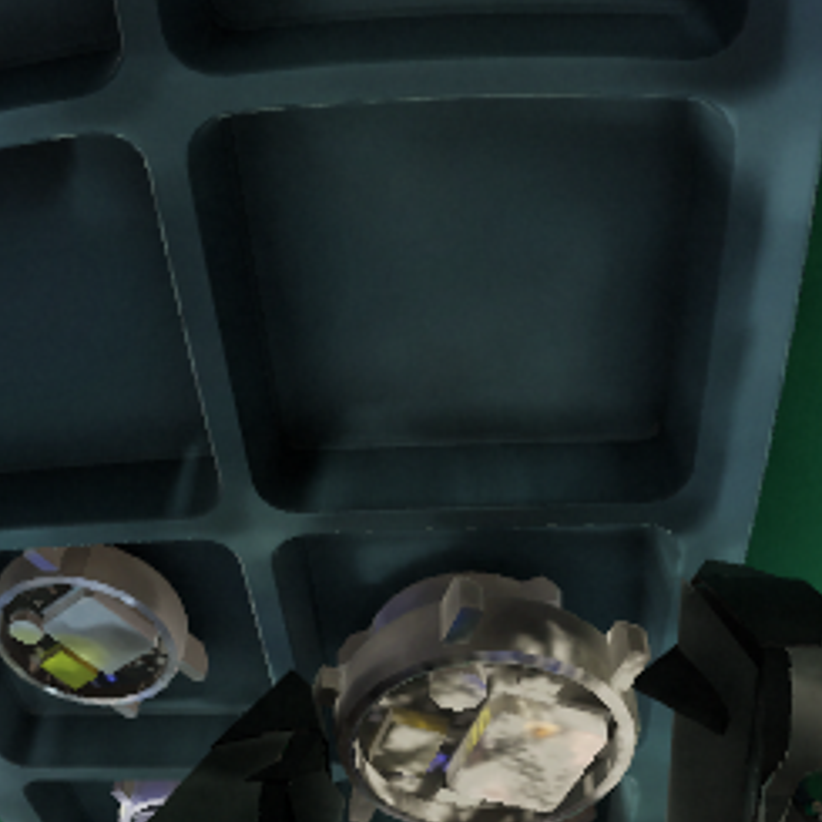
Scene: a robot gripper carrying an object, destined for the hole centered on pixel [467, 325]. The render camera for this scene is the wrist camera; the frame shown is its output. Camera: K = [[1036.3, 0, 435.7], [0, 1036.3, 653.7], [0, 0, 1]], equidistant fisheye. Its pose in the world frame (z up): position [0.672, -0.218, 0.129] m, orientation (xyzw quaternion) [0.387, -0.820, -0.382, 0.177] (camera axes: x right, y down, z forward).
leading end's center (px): [484, 693]
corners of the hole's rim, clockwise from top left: [181, 119], [737, 100], [686, 501], [261, 513]
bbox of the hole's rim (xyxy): [181, 100, 737, 513]
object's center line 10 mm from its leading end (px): [487, 755]
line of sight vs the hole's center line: 31.6 degrees
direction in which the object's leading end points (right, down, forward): [0.00, -0.72, 0.69]
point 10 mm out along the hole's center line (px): [469, 368]
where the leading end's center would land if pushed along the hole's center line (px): [479, 515]
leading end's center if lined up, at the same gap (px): [473, 495]
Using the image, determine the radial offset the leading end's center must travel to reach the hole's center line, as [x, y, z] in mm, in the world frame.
[26.8, -19.1, 0.0]
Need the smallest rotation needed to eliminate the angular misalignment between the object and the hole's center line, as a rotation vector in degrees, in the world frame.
[-3, -2, 0]
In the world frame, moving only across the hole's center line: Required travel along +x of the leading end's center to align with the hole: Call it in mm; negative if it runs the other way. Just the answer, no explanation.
27
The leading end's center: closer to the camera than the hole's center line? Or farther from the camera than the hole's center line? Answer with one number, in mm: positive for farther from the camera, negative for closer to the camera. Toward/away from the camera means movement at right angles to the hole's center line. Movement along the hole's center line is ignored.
33
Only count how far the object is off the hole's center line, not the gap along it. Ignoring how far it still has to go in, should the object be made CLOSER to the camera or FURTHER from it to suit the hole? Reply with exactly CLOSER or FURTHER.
CLOSER
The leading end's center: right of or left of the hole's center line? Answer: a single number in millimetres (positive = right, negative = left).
1
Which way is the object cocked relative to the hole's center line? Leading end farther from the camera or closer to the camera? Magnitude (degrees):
3.5 degrees farther
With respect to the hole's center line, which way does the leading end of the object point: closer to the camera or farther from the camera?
farther
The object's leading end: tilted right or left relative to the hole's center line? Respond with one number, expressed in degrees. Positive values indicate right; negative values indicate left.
-0.6
